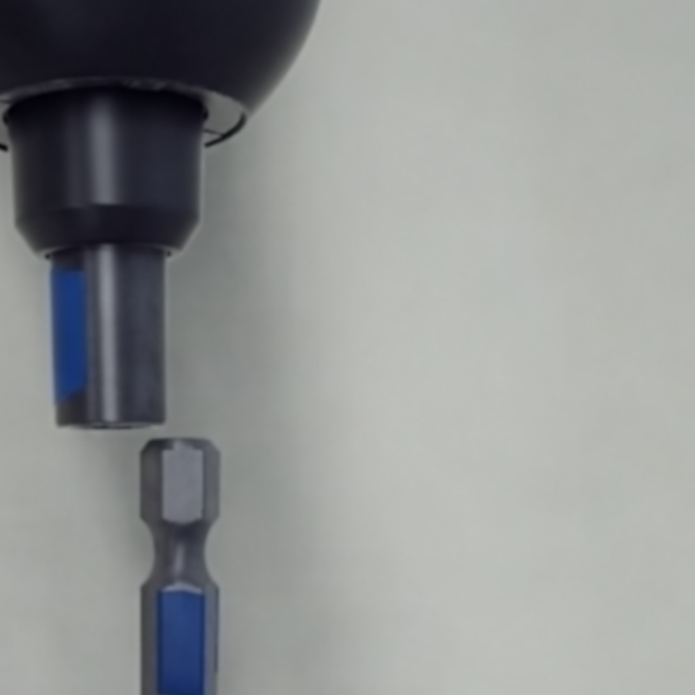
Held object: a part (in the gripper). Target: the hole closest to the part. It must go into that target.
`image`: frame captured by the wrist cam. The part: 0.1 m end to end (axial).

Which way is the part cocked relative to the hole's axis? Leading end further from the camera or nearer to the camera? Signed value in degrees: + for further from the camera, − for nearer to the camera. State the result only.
1

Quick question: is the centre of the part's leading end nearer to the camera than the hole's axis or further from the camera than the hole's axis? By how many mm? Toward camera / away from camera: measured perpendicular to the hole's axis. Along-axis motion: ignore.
Hard to tell from this view: probably between 14 mm nearer and 0 mm. A closer look or another angle would help.
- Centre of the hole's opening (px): (111, 427)
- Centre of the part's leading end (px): (179, 438)
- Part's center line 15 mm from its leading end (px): (179, 611)
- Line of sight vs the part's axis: 88°
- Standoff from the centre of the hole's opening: 1 mm
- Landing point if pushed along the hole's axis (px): (179, 425)
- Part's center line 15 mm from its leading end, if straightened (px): (180, 611)
